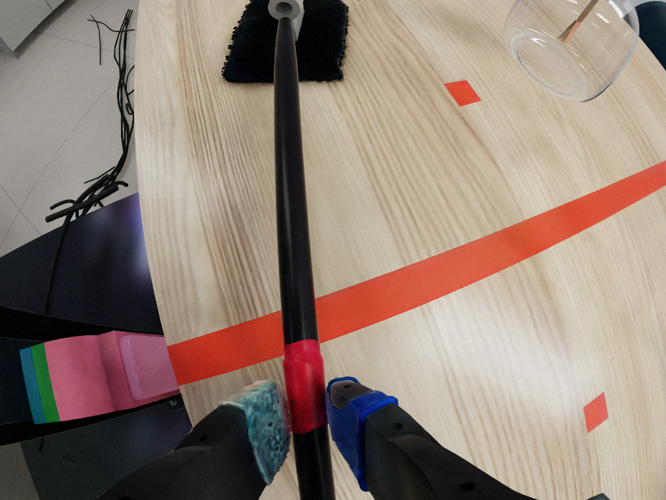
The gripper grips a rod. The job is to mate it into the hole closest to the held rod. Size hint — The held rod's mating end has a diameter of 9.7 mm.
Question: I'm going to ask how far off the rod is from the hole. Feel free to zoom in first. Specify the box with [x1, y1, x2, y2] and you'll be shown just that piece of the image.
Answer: [230, 0, 330, 100]
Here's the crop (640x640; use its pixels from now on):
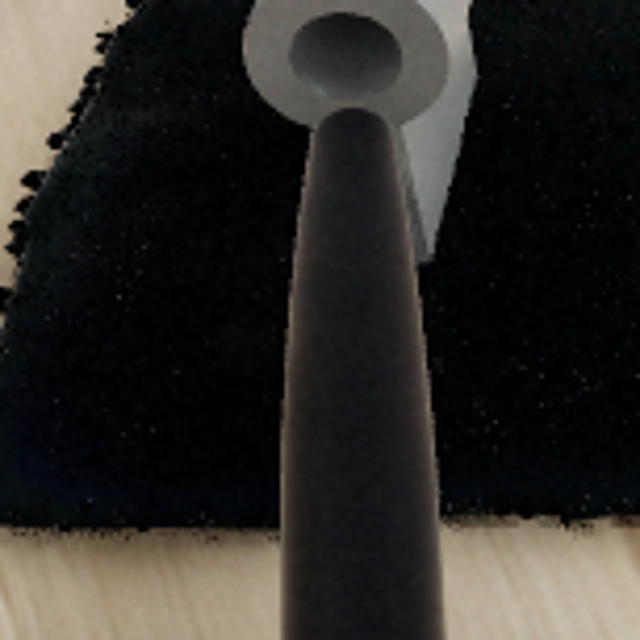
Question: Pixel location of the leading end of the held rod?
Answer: [351, 127]
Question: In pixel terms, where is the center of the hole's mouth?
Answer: [345, 57]
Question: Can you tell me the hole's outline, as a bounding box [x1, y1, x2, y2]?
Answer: [289, 12, 402, 100]
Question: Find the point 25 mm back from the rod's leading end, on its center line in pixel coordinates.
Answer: [353, 277]
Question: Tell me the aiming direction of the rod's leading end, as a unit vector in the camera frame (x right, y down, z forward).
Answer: [-0.10, -0.94, 0.31]
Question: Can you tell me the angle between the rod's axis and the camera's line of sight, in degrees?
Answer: 32
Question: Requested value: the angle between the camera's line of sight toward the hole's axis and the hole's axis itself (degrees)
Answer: 35
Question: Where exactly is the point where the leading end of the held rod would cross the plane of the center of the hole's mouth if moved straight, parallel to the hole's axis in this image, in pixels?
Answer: [367, 78]
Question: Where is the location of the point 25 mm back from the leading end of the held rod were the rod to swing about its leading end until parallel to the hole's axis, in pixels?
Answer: [300, 292]
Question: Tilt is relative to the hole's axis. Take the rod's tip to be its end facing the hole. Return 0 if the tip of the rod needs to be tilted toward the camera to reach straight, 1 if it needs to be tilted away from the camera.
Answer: 0
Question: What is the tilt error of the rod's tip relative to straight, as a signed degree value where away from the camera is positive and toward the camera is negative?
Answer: +6°
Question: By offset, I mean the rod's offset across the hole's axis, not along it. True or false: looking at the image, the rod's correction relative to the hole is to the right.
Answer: False
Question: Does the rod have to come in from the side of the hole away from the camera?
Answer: Yes
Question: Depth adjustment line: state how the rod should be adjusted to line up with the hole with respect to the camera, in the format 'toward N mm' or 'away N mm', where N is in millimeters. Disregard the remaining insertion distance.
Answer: toward 1.8 mm
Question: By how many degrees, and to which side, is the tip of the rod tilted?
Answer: 9° to the left
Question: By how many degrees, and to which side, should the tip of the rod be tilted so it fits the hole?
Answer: 9° to the right
